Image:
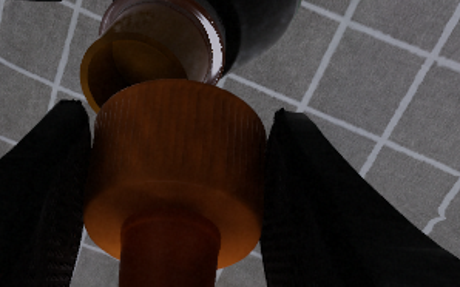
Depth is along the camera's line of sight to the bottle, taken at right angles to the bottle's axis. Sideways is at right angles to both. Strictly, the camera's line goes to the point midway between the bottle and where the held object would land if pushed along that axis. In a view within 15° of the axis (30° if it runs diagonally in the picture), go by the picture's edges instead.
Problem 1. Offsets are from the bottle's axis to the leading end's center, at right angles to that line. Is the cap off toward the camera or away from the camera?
toward the camera

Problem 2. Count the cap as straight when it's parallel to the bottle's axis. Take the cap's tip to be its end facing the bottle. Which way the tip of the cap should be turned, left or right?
It should be turned to the right.

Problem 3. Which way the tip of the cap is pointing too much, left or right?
It points too much to the left.

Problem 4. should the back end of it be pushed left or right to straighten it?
left

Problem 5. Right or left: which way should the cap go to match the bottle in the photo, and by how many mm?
Left, 13.2 mm

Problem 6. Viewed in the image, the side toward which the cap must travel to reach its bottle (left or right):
Left

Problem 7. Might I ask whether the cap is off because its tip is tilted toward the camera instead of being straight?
Yes

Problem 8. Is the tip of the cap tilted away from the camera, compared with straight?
No

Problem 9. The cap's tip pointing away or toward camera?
toward
